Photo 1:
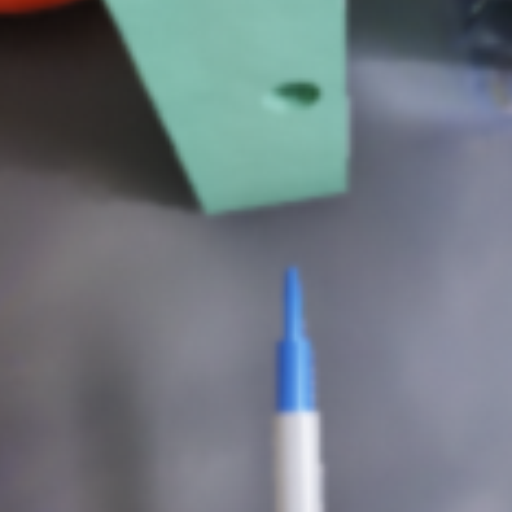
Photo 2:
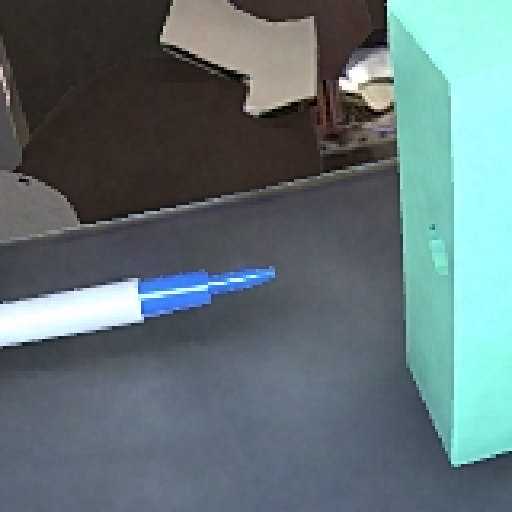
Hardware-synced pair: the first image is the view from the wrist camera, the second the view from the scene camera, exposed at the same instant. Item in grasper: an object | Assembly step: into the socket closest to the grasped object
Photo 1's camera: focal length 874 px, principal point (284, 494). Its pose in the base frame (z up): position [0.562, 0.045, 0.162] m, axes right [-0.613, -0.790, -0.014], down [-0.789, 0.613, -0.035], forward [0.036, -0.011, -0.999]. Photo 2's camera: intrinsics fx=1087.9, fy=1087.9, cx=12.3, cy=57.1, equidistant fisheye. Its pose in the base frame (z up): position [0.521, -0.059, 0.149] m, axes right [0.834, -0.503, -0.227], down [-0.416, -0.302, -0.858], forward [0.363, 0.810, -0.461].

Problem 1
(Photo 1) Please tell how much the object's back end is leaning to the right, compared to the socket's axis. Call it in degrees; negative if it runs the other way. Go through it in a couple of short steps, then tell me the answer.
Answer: Leading end at (291, 268)
20 mm back along its center line: (296, 429)
If it were straight, that would be at (313, 427)
The difference has a component of 17.6 px to the left
At about 8.05 px/mm, that's 17.6 / 8.05 = 2.2 mm
Its back end leans asin(2.2 / 20) = 6° that way, so its leading end points to the right
=> -6

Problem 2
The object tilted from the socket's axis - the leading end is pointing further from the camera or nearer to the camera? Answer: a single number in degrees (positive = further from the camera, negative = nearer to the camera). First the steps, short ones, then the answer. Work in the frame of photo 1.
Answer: If it were straight, the object would be seen about 74° from end-on
It's seen about 78° from end-on
Its back end leans 78 - 74 = 4° further from the camera, so its leading end points nearer to the camera
=> -4

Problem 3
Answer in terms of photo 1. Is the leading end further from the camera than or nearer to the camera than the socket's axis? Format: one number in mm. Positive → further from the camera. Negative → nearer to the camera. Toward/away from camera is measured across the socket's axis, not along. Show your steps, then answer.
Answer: Photo 1: leading end at (291, 268), socket at (292, 97)
Photo 2: leading end at (275, 272), socket at (438, 250)
Let g be the gap along the axis, d the offset away from photo 1's camera, and s the offset to the right in photo 1
s ≈ -3.0 mm
In photo 1 it looks 19.1 mm out along the axis: 0.9 g + 0.44 d + 0.01 s = 19.1
In photo 2 it looks -2.2 mm across the axis (down is positive): 0.77 d + 0.64 s = -2.2
Solving: g = 21.4 mm, d = -0.4 mm
=> -0.4
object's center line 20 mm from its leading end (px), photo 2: (126, 302)
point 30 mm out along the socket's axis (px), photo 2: (215, 302)
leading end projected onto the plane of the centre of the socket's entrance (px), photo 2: (430, 235)
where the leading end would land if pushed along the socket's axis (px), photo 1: (268, 100)

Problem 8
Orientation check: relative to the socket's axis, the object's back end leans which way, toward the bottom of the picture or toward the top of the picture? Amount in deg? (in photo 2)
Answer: 1° up
